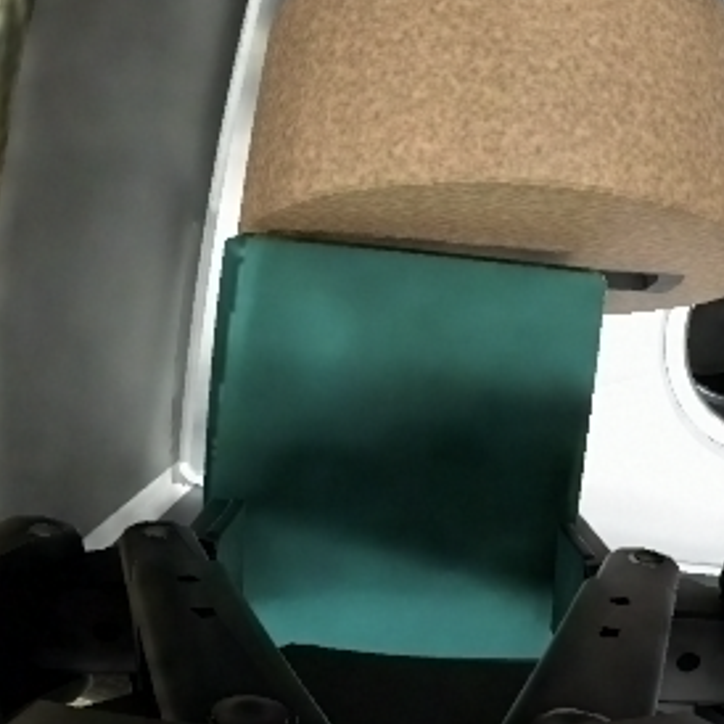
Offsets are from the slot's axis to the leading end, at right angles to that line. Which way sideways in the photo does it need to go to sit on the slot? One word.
right
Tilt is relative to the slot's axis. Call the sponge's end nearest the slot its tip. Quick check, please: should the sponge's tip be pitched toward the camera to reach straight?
No
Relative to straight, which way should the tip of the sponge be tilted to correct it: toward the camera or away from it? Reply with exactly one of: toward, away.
away
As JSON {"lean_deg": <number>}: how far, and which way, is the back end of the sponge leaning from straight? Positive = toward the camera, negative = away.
{"lean_deg": -9}
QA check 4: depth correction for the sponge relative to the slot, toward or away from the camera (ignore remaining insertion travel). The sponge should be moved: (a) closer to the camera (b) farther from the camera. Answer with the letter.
b
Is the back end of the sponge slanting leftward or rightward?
It slants leftward.
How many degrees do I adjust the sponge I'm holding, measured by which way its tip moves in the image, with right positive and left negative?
-3°
